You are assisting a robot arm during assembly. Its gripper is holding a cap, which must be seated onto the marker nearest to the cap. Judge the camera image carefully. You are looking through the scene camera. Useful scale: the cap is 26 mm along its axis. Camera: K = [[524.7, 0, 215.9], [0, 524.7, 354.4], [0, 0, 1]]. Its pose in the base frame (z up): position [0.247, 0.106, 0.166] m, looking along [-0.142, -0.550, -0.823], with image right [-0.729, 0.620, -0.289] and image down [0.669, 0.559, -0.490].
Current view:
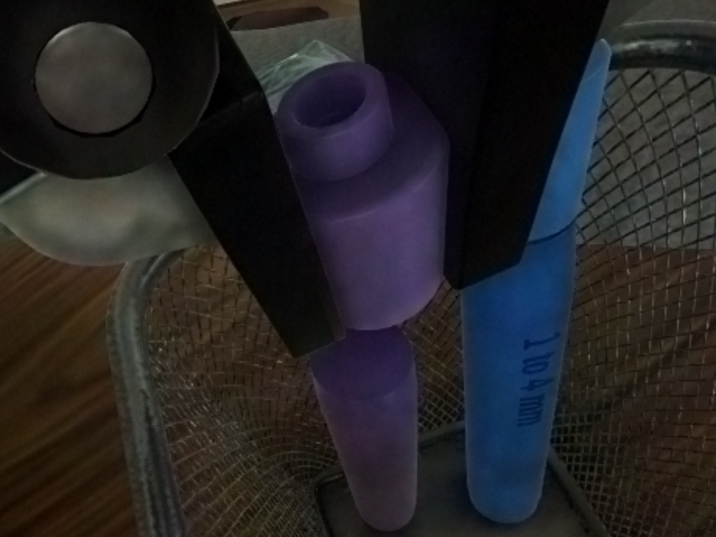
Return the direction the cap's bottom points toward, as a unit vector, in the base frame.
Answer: [-0.10, 0.02, -0.99]
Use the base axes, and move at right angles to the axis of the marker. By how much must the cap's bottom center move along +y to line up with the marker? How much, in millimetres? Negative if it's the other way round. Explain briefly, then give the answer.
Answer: Move right ≈ -2.6 mm, along [-0.72, 0.69, 0.00]
Move to the far side ≈ 0.7 mm, along [-0.69, -0.72, 0.00]
y: -2.6 × 0.69 + 0.7 × -0.72 = -2.3 mm
So: -2.3
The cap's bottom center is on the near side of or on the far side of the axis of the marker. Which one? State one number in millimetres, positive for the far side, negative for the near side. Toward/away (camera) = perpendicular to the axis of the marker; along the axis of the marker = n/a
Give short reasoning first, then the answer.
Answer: Bottom at (371, 275), marker at (359, 355)
Gap along the axis ≈ 20.4 mm
Pushed straight on, it lands at (377, 357)
Its miss has a component of 3.7 px to the near side
Scale that way ≈ 5.67 px/mm
Offset = 3.7 / 5.67 = 0.7 mm
So: -0.7
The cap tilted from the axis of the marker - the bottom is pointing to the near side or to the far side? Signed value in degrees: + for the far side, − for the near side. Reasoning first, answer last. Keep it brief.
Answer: If it were straight, the cap would be seen about 38° from end-on
It's seen about 35° from end-on
Its top leans 38 - 35 = 3° to the near side, so its bottom points to the far side
So: 3
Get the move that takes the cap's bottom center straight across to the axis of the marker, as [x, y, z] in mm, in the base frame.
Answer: [1.5, -2.3, 0.0]
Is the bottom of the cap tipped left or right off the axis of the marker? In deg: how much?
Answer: right, 5°
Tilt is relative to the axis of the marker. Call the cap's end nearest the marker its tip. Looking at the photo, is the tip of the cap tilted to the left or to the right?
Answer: To the right.
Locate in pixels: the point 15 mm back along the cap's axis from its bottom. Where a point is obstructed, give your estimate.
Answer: (352, 190)
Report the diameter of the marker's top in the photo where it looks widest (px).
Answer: 104 px
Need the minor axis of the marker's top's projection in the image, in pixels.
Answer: 87 px
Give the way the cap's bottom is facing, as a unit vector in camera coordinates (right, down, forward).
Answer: [0.37, 0.43, 0.82]
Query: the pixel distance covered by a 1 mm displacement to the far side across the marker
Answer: 5.6
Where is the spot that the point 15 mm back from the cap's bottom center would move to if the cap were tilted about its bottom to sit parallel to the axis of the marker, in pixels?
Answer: (365, 181)
